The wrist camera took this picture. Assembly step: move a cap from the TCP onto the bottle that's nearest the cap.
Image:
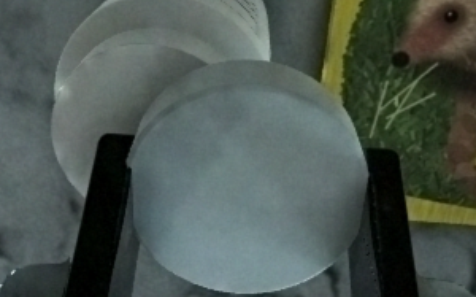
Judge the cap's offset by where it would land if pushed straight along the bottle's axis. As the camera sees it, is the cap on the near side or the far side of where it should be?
the far side

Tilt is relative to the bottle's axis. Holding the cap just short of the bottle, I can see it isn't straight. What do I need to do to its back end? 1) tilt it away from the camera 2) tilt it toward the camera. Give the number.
2

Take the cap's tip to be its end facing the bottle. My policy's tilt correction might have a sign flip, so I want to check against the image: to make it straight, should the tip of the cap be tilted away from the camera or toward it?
The tip should be tilted away from the camera.

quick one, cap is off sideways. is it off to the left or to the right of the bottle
to the right

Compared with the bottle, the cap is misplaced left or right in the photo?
Right

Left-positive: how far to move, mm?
20 mm
